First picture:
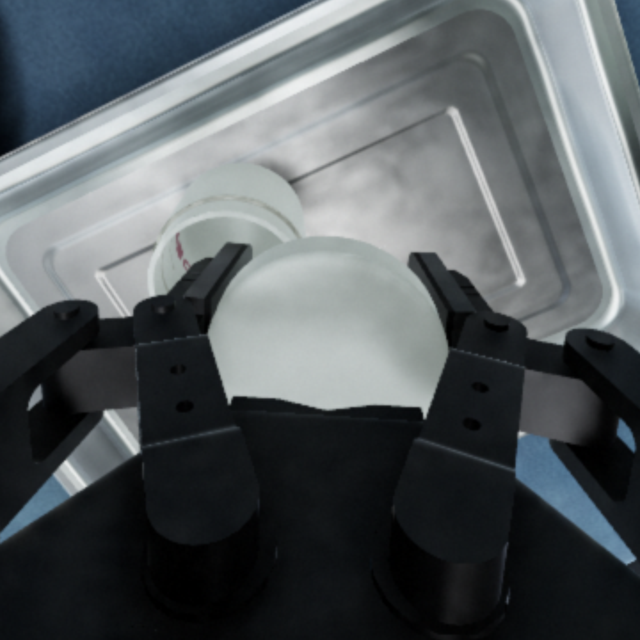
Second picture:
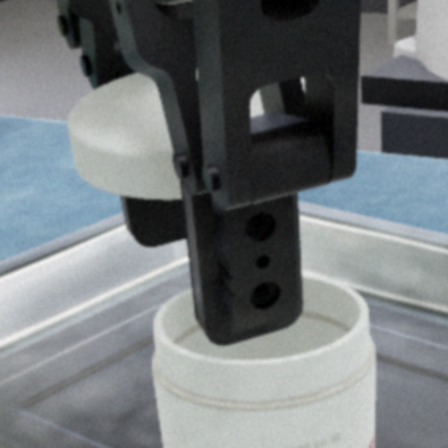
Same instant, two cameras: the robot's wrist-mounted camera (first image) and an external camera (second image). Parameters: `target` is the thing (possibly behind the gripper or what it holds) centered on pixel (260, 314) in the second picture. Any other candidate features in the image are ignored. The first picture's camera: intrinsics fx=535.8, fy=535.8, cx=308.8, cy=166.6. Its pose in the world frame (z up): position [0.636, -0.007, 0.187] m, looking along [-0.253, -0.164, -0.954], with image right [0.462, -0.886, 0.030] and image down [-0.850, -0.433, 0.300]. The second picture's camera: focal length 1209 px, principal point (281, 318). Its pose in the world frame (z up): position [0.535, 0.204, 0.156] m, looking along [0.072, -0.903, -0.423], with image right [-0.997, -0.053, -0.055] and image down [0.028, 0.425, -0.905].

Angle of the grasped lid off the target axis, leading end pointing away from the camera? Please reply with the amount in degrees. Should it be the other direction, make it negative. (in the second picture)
6

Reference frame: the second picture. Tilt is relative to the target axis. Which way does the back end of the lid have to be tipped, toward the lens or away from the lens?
Away from the lens
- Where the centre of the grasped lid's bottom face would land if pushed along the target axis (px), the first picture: (320, 278)

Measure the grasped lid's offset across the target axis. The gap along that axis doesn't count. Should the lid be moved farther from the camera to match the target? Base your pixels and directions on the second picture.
No

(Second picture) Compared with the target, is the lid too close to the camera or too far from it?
Too far
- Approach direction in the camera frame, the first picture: [-0.03, -0.30, 0.95]
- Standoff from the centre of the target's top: 29.8 mm
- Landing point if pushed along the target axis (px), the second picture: (208, 273)
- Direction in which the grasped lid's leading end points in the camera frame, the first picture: [0.05, -0.23, 0.97]
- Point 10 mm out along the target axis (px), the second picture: (257, 270)
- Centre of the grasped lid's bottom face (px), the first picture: (326, 342)
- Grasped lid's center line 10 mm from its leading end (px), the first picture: (325, 367)
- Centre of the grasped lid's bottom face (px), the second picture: (197, 147)
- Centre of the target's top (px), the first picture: (227, 284)
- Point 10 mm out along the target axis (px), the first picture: (222, 303)
